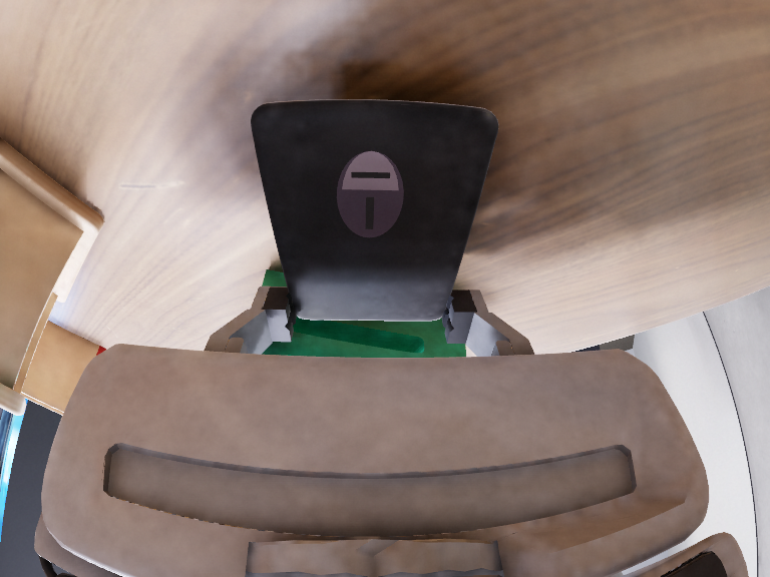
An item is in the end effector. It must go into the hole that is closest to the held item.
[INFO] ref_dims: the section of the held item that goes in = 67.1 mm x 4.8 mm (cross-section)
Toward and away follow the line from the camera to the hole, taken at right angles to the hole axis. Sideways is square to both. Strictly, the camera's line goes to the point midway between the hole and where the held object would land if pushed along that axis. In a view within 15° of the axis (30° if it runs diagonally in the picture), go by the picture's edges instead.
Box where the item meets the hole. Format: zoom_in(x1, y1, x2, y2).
zoom_in(230, 10, 630, 410)
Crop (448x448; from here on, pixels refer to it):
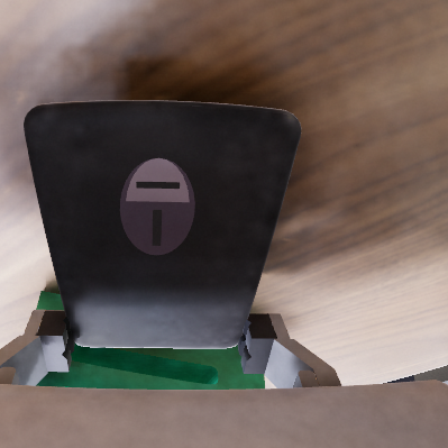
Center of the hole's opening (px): [144, 364]
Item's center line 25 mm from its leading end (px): [157, 306]
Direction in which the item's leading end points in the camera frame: [-0.05, 0.61, 0.79]
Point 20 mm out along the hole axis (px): [155, 343]
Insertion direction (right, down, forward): [-0.30, 0.52, 0.80]
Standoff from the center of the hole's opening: 22 mm
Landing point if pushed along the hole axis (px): [144, 367]
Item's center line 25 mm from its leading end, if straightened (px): [175, 312]
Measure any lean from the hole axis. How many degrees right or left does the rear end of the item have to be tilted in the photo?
15° right.
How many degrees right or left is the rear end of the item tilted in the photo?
15° left.
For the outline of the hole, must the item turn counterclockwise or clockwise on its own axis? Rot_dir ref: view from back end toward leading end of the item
Clockwise
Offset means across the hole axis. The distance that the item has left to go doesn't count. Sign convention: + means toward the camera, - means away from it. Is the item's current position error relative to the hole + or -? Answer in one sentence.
The error is +.
